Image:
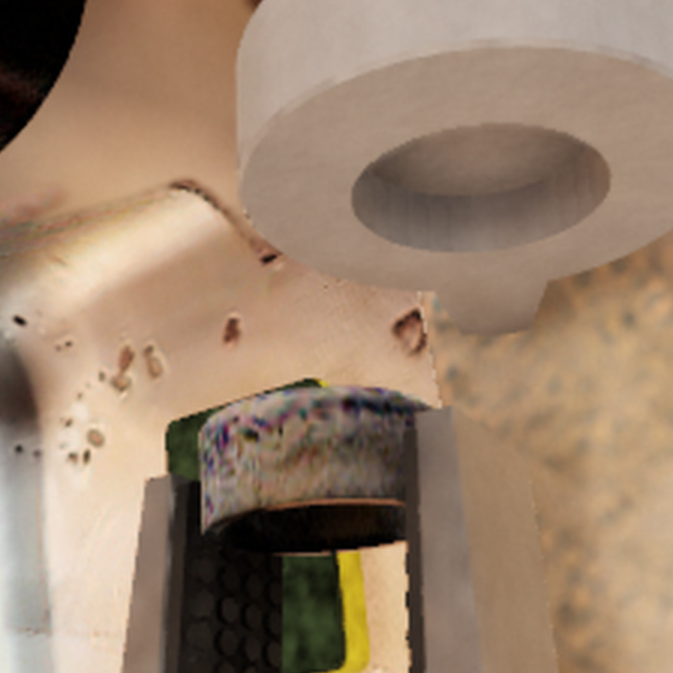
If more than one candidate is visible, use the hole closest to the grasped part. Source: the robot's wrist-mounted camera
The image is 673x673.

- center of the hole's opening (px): [480, 196]
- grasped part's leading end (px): [321, 420]
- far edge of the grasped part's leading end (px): [331, 450]
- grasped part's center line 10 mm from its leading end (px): [326, 500]
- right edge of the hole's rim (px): [609, 189]
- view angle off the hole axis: 61°
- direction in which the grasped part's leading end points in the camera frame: [-0.09, -0.95, 0.29]
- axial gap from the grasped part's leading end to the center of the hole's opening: 23.0 mm
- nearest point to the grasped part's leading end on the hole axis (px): [496, 378]
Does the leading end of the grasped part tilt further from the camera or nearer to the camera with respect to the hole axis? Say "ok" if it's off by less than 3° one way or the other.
ok
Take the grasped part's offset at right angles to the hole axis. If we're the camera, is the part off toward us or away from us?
away from us
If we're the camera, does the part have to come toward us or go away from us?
toward us
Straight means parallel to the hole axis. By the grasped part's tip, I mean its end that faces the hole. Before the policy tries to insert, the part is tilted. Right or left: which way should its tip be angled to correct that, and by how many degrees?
Right, 2 degrees
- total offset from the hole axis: 24.3 mm
